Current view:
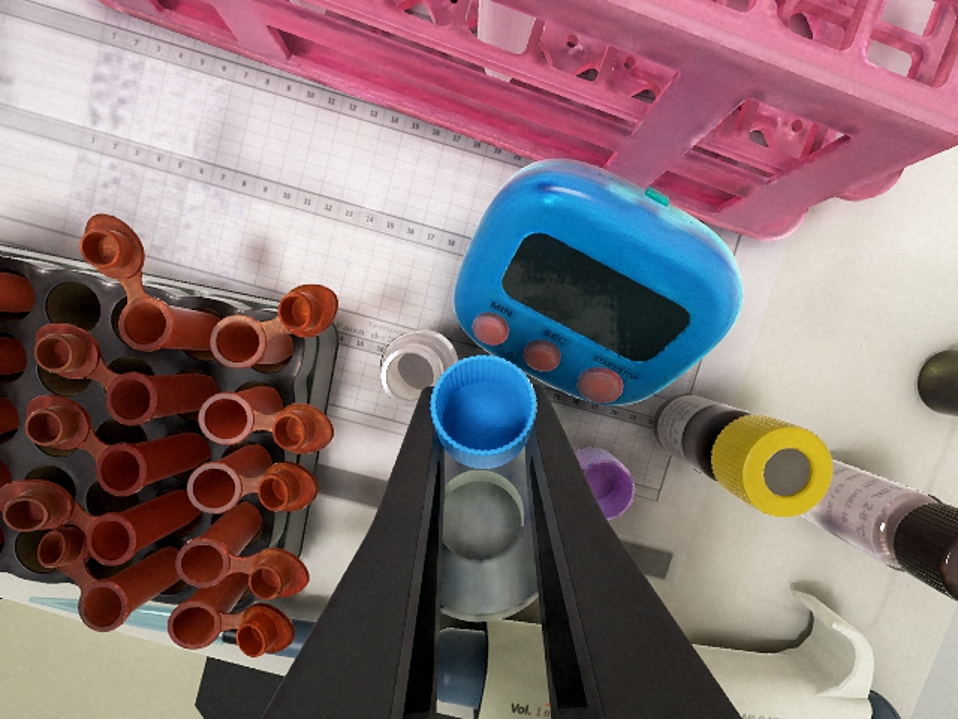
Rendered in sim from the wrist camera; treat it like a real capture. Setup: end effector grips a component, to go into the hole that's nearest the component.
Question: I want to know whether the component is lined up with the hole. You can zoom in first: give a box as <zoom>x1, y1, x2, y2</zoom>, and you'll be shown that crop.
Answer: <zoom>340, 300, 670, 630</zoom>
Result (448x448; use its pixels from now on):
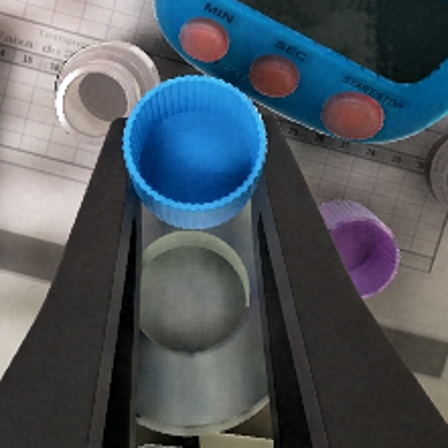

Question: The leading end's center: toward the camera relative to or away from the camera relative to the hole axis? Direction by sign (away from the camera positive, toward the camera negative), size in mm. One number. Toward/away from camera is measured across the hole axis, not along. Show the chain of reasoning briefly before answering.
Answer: Leading end at [194, 167], hole at [188, 288]
Gap along the axis ≈ 29.3 mm
Pushed straight in, it lands at [194, 234]
Its miss has a component of 53.6 px away from the camera
Scale that way ≈ 4.86 px/mm
Offset = 53.6 / 4.86 = 11.0 mm
=> 11.0

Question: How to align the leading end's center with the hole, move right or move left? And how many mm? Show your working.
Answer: Leading end at [194, 167], hole at [188, 288]
Gap along the axis ≈ 29.3 mm
Pushed straight in, it lands at [194, 234]
Its miss has a component of 6.1 px right
Scale that way ≈ 4.92 px/mm
Offset = 6.1 / 4.92 = 1.2 mm
=> 1.2 mm left

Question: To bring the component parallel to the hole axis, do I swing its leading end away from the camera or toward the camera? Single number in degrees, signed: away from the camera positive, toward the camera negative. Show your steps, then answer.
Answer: If it were straight, the component would be seen about 28° from end-on
It's seen about 16° from end-on
Its rear end leans 28 - 16 = 12° toward the camera, so its leading end points away from the camera
=> -12
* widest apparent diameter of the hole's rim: 124 px
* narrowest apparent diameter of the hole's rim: 121 px
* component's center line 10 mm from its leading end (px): [194, 148]
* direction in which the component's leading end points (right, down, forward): [0.01, 0.42, 0.91]
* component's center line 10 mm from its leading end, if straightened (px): [195, 135]
